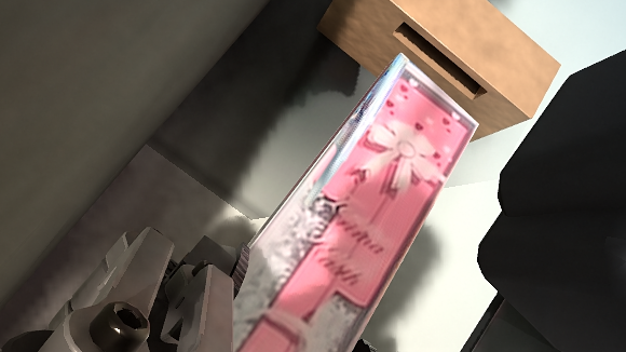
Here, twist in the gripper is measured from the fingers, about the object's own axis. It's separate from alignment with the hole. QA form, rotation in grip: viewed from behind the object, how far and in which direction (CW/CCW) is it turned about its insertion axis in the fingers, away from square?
2° CW

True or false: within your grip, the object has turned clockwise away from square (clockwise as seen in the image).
True

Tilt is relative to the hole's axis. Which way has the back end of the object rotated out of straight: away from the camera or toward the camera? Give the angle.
Toward the camera, 11°

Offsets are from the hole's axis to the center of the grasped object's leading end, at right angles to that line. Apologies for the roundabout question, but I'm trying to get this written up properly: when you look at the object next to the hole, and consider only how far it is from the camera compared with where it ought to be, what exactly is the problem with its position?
It's too far from the camera

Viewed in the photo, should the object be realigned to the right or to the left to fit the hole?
Left

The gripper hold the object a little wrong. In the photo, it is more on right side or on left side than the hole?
Right side

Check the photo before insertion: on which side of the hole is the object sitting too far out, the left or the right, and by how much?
The right, 5.6 mm
